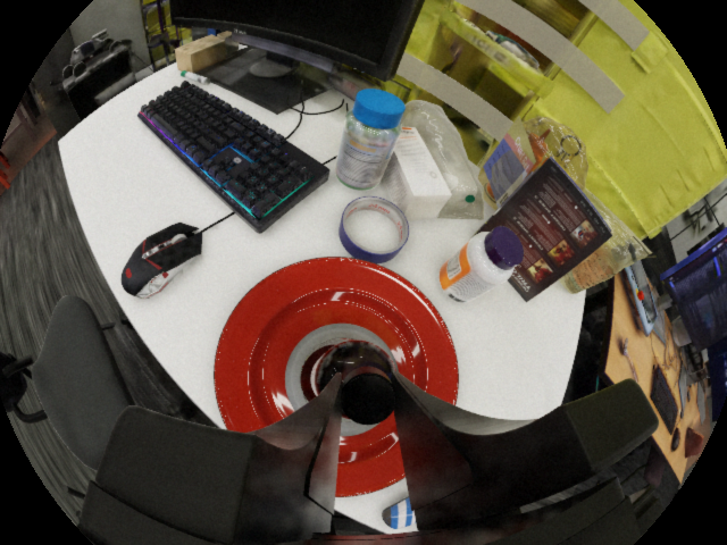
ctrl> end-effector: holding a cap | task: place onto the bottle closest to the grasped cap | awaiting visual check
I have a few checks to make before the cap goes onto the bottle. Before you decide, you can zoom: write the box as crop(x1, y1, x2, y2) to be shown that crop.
crop(290, 320, 410, 440)
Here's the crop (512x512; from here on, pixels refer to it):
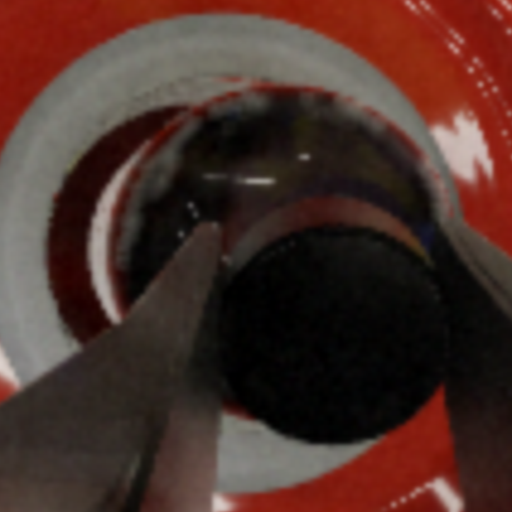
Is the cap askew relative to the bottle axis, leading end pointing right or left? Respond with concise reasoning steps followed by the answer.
Leading end at (327, 297)
20 mm back along its center line: (337, 337)
If it were straight, that would be at (370, 303)
The difference has a component of 31.5 px left
At about 8.93 px/mm, that's 31.5 / 8.93 = 3.5 mm
Its tail end leans asin(3.5 / 20) = 10° that way, so its leading end points right
Final answer: right
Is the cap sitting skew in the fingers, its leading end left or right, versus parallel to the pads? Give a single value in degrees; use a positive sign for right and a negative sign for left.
0
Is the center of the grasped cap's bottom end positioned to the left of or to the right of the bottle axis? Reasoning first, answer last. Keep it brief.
Leading end at (327, 297), bottle at (342, 256)
Gap along the axis ≈ 8.0 mm
Pushed straight on, it lands at (313, 295)
Its miss has a component of 28.5 px left
Scale that way ≈ 7.33 px/mm
Offset = 28.5 / 7.33 = 3.9 mm
Final answer: left
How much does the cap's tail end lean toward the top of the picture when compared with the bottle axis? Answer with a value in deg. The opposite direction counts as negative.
-11
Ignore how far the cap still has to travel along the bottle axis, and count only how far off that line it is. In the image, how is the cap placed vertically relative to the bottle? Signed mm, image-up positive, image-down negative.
-5.3 mm
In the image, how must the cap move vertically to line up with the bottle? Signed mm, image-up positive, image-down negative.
+5.3 mm
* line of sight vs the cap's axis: 13°
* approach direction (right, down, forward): [-0.22, 0.39, 0.90]
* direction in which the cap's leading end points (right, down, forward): [-0.04, 0.22, 0.98]
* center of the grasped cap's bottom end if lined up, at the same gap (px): (357, 256)
